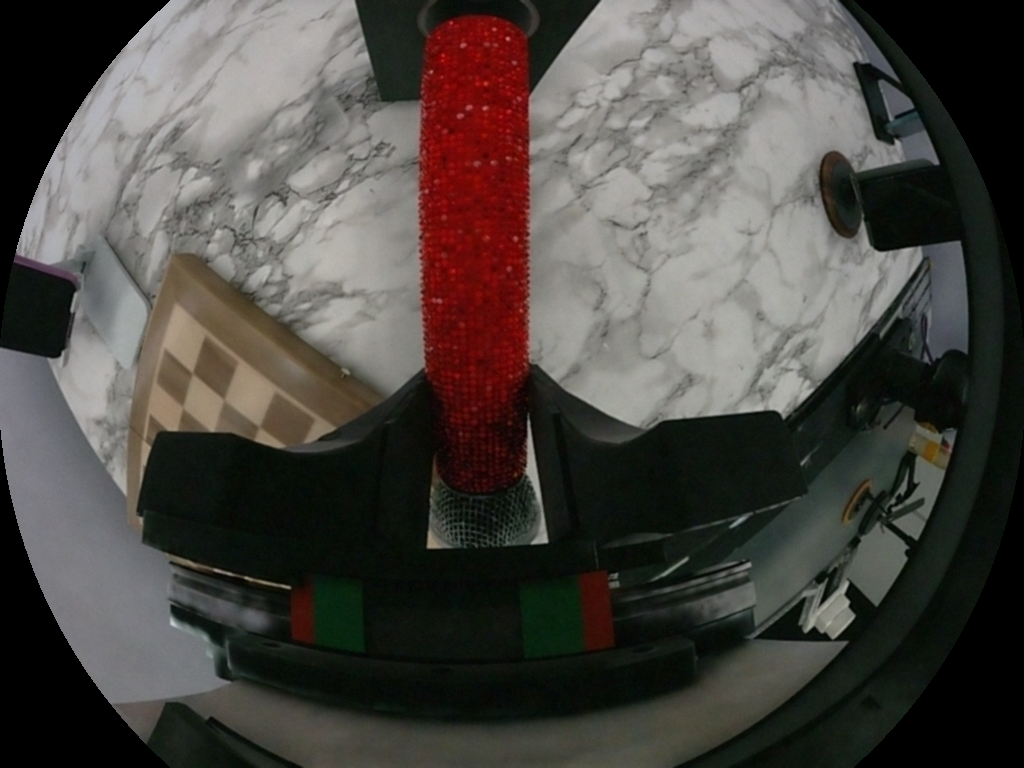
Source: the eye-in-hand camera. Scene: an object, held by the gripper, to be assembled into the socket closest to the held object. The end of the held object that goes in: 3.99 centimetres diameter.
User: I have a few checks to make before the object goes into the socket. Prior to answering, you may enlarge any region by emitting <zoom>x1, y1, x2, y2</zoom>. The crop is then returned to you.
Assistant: <zoom>270, 0, 760, 490</zoom>
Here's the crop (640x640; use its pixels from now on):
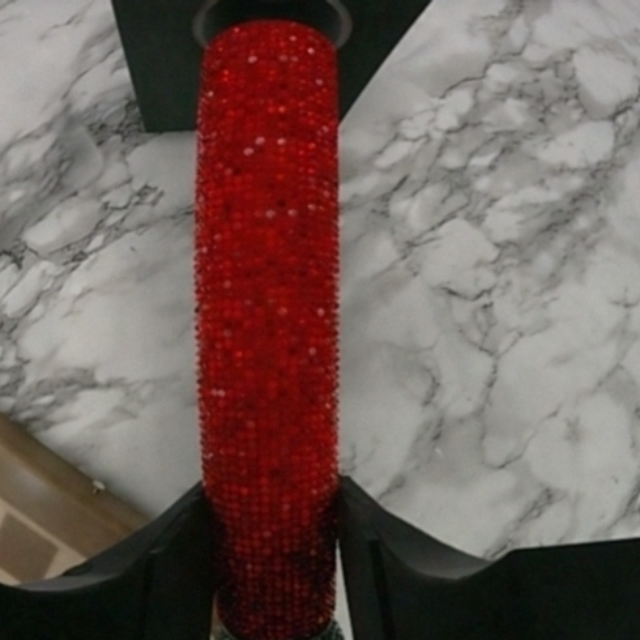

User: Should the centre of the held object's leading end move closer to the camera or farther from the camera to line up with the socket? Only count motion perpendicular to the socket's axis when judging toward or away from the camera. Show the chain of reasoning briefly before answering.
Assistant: Leading end at (269, 52), socket at (271, 28)
Gap along the axis ≈ 9.0 mm
Pushed straight in, it lands at (270, 32)
Its miss has a component of 3.6 px farther from the camera
Scale that way ≈ 1.77 px/mm
Offset = 3.6 / 1.77 = 2.0 mm
Final answer: closer

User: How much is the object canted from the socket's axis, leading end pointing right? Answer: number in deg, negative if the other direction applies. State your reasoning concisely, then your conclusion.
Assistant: Leading end at (269, 52)
50 mm back along its center line: (267, 190)
If it were straight, that would be at (265, 189)
The difference has a component of 1.3 px right
At about 3.62 px/mm, that's 1.3 / 3.62 = 0.4 mm
Its tail end leans asin(0.4 / 50) = 0° that way
Final answer: 0

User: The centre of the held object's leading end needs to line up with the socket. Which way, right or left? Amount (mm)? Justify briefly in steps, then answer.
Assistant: Leading end at (269, 52), socket at (271, 28)
Gap along the axis ≈ 9.0 mm
Pushed straight in, it lands at (270, 32)
Its miss has a component of 0.9 px left
Scale that way ≈ 3.34 px/mm
Offset = 0.9 / 3.34 = 0.3 mm
Final answer: right, 0.3 mm

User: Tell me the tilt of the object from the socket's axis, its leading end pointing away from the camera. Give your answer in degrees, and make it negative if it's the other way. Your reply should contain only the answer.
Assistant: -1

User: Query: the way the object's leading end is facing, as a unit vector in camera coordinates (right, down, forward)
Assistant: [0.00, -0.94, -0.34]

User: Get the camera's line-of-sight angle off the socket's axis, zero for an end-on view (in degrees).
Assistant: 51 degrees

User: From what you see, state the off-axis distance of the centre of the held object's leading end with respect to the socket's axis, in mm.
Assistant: 2.1 mm
